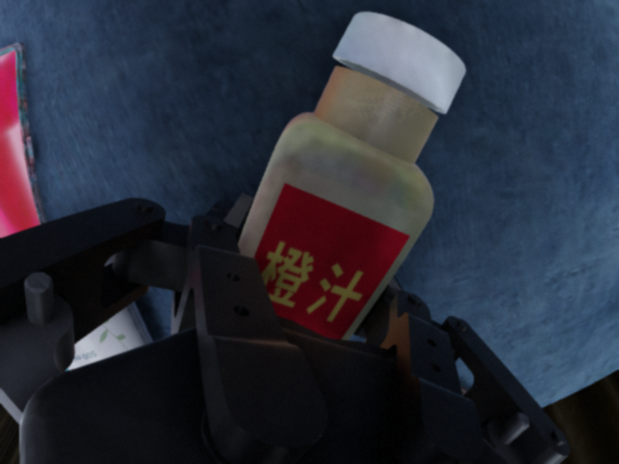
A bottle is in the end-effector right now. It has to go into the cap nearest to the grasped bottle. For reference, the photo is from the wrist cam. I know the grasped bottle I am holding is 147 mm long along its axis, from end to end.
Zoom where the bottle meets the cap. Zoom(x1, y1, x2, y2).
zoom(200, 0, 570, 370)
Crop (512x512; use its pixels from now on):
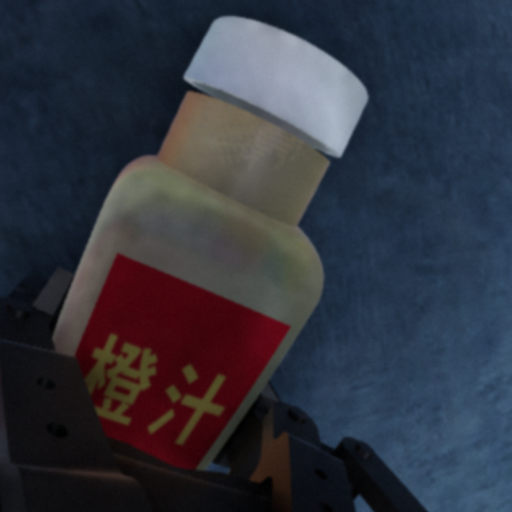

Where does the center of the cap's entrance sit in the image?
(262, 116)

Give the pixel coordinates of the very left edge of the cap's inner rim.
(191, 82)

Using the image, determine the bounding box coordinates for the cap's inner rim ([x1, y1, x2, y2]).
[191, 81, 332, 153]

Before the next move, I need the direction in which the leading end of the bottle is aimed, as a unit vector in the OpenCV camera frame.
[0.40, -0.82, -0.41]

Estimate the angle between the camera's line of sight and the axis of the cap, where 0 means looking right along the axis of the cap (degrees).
86°

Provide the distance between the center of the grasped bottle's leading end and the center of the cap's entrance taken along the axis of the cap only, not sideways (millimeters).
2.7 mm

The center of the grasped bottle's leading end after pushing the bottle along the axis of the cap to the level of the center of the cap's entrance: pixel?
(264, 116)

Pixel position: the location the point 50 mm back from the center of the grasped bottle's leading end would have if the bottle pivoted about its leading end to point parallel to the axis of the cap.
(165, 309)

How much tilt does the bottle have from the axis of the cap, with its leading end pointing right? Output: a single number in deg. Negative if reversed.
-1

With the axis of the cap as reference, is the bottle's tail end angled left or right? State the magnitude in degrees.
right, 1°

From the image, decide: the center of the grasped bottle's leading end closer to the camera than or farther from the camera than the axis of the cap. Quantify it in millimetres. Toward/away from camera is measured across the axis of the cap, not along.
Unclear from this view: somewhere between 16.0 mm closer and 3.0 mm farther. I'd look again from closer, or from another side.

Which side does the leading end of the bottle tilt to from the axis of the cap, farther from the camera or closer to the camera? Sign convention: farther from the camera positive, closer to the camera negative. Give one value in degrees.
+3
